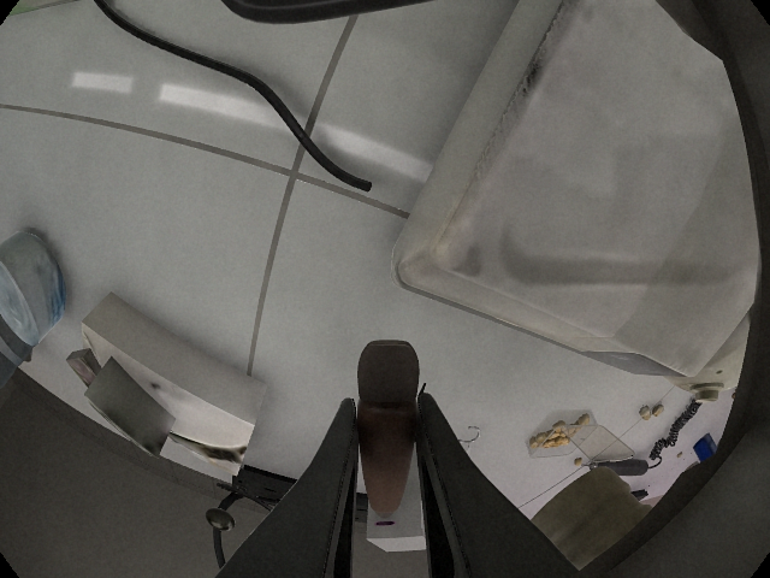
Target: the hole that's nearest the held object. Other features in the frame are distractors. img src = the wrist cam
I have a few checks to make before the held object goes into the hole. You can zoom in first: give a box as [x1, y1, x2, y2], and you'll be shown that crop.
[320, 448, 450, 578]
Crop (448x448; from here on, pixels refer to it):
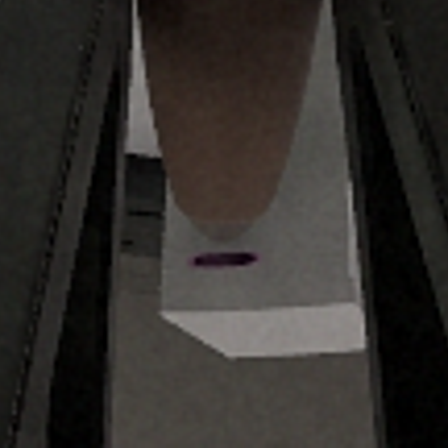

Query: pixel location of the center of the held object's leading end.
(221, 241)

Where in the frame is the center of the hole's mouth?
(224, 260)

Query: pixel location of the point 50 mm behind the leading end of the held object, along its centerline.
(223, 189)

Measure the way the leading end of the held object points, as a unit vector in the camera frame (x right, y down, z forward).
[-0.01, 0.78, 0.62]

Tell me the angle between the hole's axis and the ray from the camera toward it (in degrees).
23°

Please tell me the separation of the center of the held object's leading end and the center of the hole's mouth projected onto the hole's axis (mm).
5.1 mm

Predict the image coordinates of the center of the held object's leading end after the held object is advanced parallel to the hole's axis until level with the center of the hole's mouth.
(228, 247)

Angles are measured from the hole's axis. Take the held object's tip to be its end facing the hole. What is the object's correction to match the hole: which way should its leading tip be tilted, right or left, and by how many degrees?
Right, 17 degrees

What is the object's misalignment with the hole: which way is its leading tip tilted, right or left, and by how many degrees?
Left, 17 degrees

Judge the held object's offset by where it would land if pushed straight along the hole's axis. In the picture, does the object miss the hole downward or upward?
It misses upward in the picture.

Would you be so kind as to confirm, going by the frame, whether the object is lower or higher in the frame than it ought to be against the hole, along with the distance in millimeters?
Higher, 2.8 mm

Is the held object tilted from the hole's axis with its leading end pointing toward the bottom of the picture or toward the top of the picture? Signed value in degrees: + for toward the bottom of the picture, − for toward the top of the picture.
-6

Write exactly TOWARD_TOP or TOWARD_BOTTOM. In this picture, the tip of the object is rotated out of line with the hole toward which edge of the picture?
TOWARD_TOP
